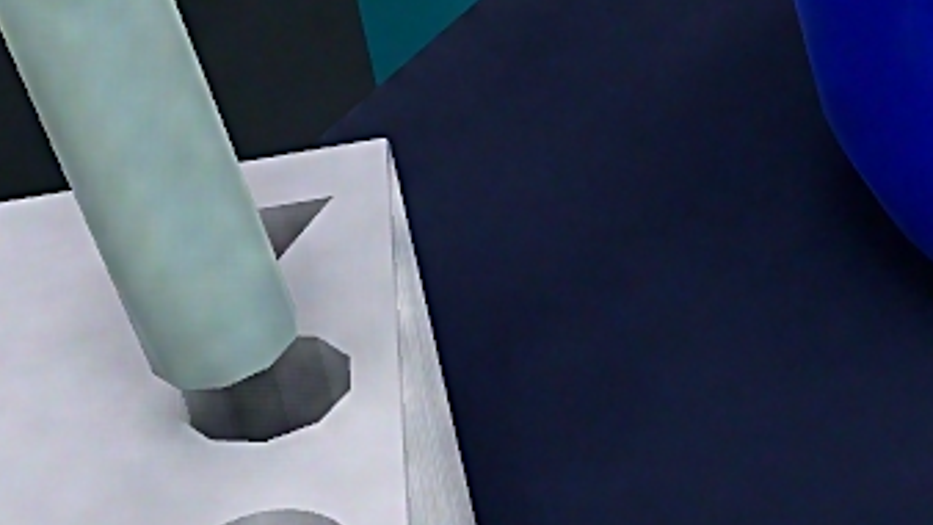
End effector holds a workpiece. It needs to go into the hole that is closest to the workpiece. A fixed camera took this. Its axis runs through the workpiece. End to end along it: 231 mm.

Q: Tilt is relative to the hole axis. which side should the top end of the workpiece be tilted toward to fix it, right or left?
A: right
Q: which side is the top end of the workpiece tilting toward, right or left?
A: left
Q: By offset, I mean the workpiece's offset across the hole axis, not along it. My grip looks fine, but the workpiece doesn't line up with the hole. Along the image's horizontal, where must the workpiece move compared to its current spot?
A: To the right of it.
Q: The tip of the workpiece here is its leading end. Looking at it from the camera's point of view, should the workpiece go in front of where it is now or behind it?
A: behind
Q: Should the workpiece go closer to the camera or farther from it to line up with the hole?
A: Farther
